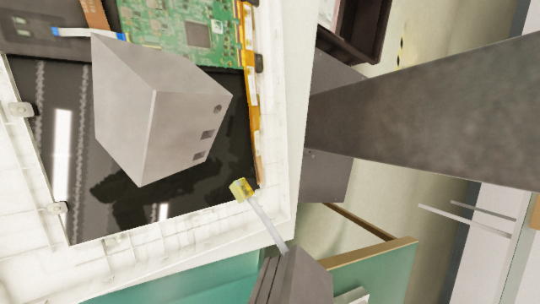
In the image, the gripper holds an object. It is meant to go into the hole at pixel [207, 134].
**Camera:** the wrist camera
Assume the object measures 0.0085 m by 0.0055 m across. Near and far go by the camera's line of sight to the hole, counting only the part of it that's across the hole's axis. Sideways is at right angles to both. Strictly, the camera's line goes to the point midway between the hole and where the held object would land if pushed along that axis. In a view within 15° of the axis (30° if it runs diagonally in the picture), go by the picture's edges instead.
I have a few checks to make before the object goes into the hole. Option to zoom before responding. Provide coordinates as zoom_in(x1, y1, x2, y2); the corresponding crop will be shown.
zoom_in(140, 90, 290, 240)
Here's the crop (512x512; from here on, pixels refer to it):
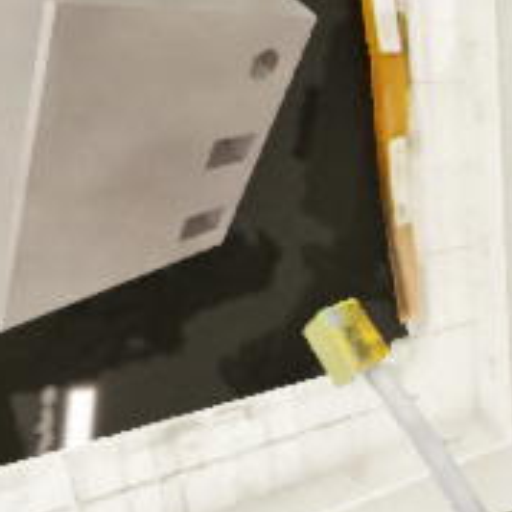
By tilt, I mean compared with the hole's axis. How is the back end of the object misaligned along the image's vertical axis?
Tilted down
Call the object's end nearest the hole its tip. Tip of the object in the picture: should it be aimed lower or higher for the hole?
lower
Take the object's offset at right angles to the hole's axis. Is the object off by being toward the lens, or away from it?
Toward the lens, 3.5 mm.
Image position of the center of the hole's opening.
(230, 151)
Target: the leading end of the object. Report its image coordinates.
(328, 312)
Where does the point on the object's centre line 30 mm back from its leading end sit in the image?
(431, 478)
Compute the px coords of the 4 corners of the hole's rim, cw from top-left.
(215, 140), (256, 132), (245, 160), (204, 170)
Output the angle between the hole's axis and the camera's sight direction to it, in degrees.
59°
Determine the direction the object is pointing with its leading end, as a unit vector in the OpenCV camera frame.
[-0.57, -0.78, 0.25]
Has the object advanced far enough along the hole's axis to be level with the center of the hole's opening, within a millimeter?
no
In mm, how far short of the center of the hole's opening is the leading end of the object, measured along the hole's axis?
35.5 mm
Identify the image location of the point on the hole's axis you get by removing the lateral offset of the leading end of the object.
(368, 276)
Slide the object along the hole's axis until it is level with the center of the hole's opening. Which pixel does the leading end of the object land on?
(186, 177)
